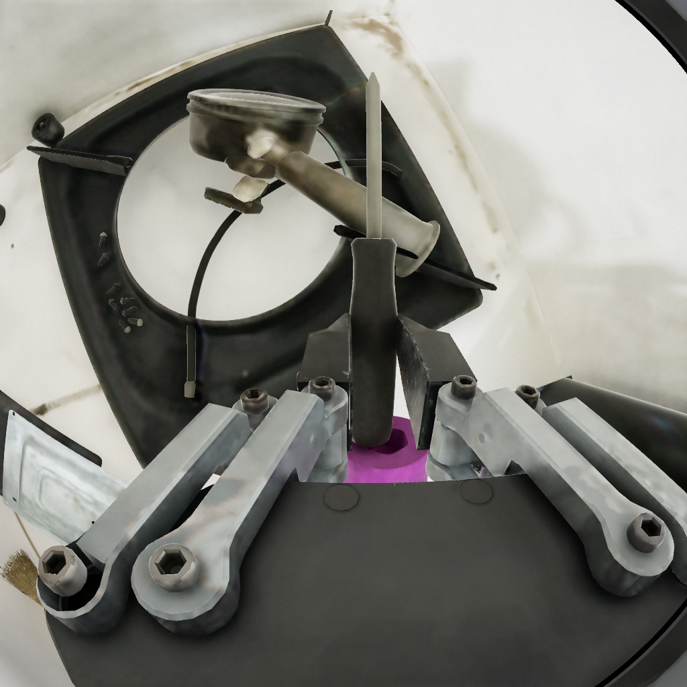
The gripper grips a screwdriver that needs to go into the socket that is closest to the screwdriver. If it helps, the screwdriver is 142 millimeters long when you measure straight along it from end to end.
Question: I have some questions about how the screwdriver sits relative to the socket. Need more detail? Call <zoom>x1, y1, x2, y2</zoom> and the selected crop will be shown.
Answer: <zoom>210, 270, 450, 510</zoom>
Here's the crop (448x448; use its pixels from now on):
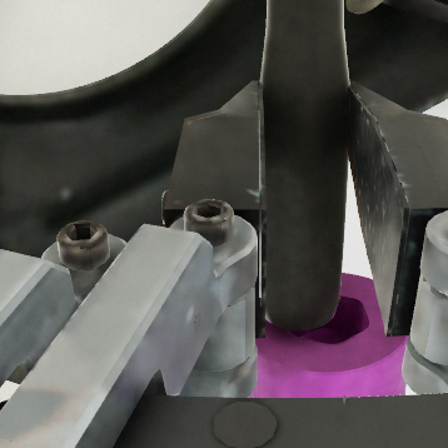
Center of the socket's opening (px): (327, 317)
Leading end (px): (297, 315)
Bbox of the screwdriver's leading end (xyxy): [261, 295, 334, 335]
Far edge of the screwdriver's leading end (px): (298, 295)
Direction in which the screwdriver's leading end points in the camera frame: [0.00, 0.95, 0.31]
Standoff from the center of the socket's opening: 1 mm
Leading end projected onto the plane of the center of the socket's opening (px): (297, 319)
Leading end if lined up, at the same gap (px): (327, 313)
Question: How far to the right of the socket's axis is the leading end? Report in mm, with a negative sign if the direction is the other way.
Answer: -7
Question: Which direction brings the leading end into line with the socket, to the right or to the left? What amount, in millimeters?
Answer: 7 mm right
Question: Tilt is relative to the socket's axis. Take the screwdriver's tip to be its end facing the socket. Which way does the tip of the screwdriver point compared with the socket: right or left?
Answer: Left
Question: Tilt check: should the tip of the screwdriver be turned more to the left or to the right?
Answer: right
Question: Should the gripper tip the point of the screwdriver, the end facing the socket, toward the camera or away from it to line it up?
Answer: Away from it
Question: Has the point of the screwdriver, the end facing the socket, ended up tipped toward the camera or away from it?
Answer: Toward the camera
